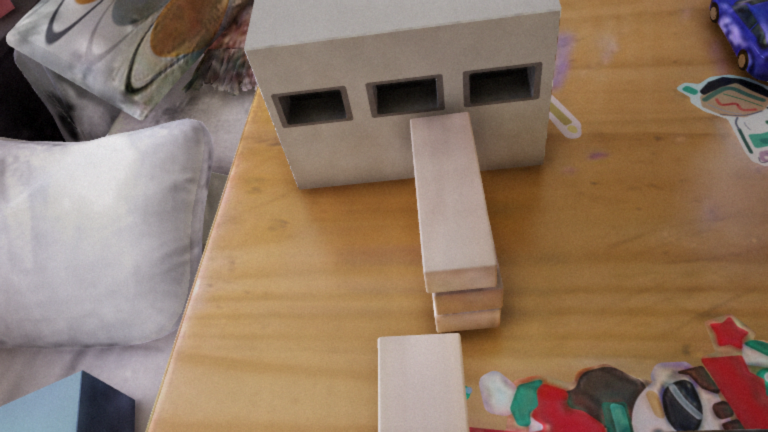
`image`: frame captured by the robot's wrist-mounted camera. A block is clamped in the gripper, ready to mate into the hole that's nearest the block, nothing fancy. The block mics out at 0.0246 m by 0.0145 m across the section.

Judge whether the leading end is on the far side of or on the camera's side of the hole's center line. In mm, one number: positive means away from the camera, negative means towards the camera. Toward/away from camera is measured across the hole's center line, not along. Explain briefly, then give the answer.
Leading end at (419, 343), hole at (405, 96)
Gap along the axis ≈ 106.8 mm
Pushed straight in, it lands at (406, 108)
Its miss has a component of 11.8 px away from the camera
Scale that way ≈ 1.85 px/mm
Offset = 11.8 / 1.85 = 6.4 mm
=> 6.4

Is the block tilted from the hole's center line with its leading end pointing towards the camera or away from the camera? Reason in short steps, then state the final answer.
If it were straight, the block would be seen about 65° from end-on
It's seen about 67° from end-on
Its tail end leans 67 - 65 = 2° away from the camera, so its leading end points towards the camera
=> towards
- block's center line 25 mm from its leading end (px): (424, 427)
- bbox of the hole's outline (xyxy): [371, 77, 438, 114]
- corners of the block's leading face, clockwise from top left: (377, 336), (460, 331), (459, 350), (382, 354)
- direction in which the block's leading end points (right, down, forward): [-0.01, -0.82, 0.58]
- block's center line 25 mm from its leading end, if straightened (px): (424, 426)
